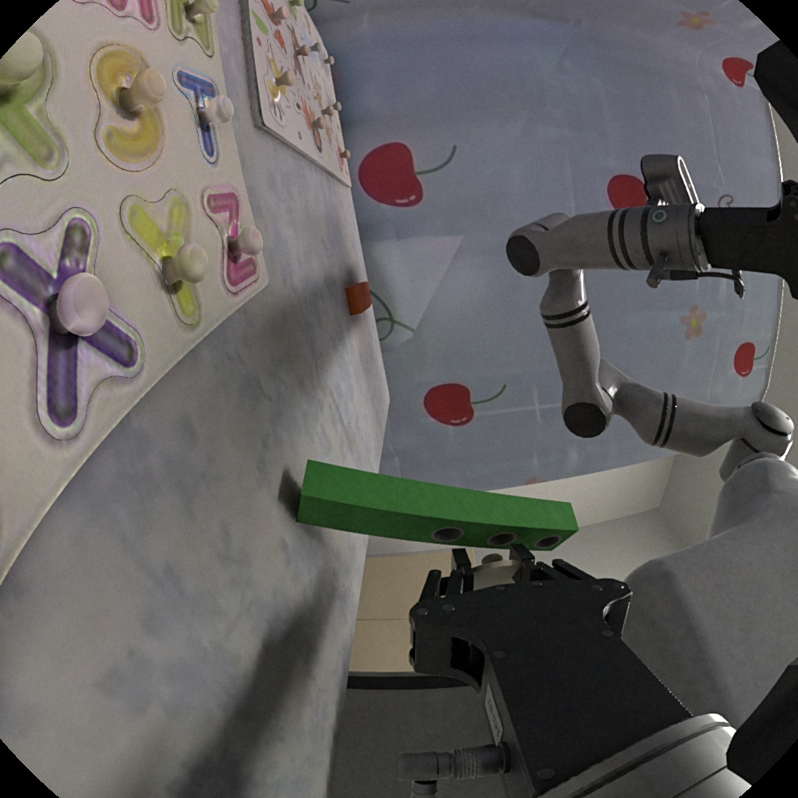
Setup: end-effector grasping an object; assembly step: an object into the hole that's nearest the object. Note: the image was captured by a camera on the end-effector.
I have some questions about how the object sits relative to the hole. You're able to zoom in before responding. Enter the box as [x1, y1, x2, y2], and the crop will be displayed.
[440, 500, 540, 600]
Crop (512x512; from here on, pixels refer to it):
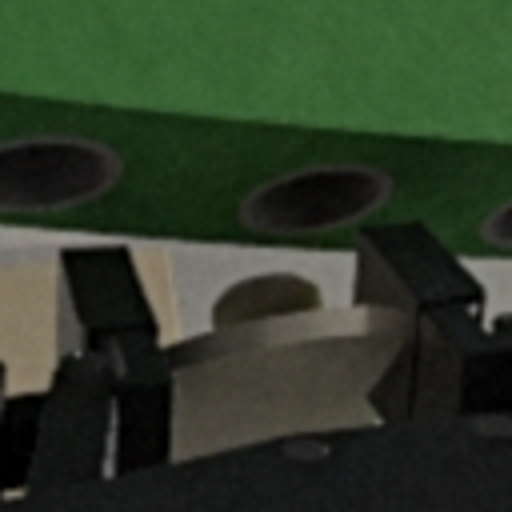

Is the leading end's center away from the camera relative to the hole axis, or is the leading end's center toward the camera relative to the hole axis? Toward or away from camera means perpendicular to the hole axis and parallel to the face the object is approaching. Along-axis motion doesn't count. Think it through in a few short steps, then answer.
Leading end at [262, 282], hole at [315, 201]
Gap along the axis ≈ 7.4 mm
Pushed straight in, it lands at [253, 224]
Its miss has a component of 10.9 px away from the camera
Scale that way ≈ 3.53 px/mm
Offset = 10.9 / 3.53 = 3.1 mm
Final answer: Away

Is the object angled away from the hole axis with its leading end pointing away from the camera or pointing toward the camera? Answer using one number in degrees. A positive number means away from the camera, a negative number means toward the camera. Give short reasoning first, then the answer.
If it were straight, the object would be seen about 68° from end-on
It's seen about 68° from end-on
Its rear end leans 68 - 68 = 0°
Final answer: 0
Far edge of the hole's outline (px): [318, 227]
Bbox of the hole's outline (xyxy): [249, 170, 382, 230]
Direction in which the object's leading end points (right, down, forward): [-0.01, -0.67, 0.74]
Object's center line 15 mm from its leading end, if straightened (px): [281, 407]
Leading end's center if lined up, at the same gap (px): [325, 260]
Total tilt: 0°
